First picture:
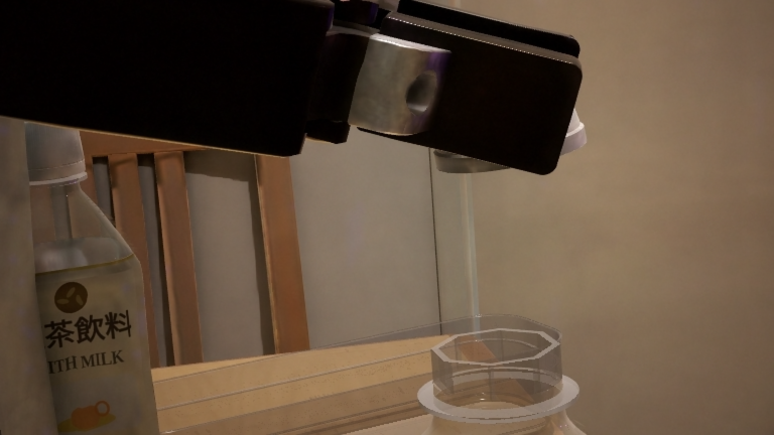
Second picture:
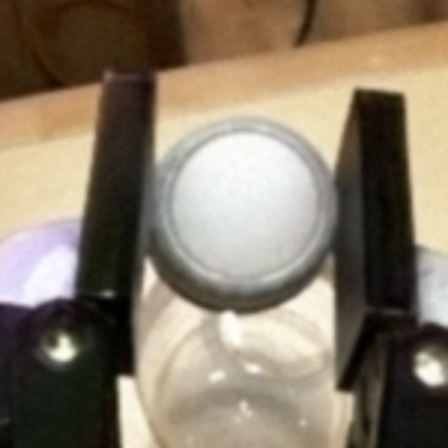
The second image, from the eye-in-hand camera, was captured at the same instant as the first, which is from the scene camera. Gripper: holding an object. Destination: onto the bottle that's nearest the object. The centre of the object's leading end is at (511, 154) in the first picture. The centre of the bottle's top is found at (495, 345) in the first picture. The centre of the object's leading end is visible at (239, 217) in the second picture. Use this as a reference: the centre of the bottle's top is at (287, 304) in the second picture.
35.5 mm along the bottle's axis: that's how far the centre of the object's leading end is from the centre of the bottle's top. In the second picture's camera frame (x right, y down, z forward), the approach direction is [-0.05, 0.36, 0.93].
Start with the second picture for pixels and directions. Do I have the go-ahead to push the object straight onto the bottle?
Not yet. Swing the object's back end 8° toward the top of the picture, pivoting on its lower end. Move the object 10 mm to the right and 5 mm toward the bottom of the picture. Then slide it straight on.

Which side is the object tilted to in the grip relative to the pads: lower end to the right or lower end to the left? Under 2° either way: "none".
none
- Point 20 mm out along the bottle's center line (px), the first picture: (489, 244)
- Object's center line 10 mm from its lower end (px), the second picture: (244, 206)
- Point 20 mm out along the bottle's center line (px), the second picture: (297, 278)
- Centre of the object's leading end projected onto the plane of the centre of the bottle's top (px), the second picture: (232, 275)
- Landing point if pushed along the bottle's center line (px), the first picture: (521, 330)
